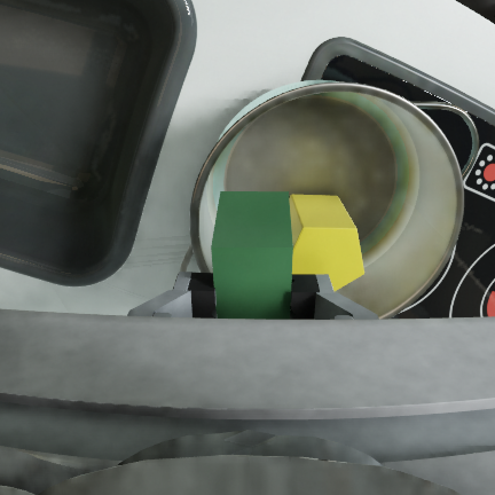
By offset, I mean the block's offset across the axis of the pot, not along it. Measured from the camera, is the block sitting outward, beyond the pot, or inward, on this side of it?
Inward

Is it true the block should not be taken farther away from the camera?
No

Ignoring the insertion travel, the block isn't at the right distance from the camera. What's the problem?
It's too close to the camera.

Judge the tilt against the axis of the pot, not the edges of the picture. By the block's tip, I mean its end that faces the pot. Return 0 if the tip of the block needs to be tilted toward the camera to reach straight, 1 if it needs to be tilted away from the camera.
1

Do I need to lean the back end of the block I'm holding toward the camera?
Yes.

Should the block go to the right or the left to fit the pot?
It should go to the right.

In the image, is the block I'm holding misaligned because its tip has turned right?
Yes
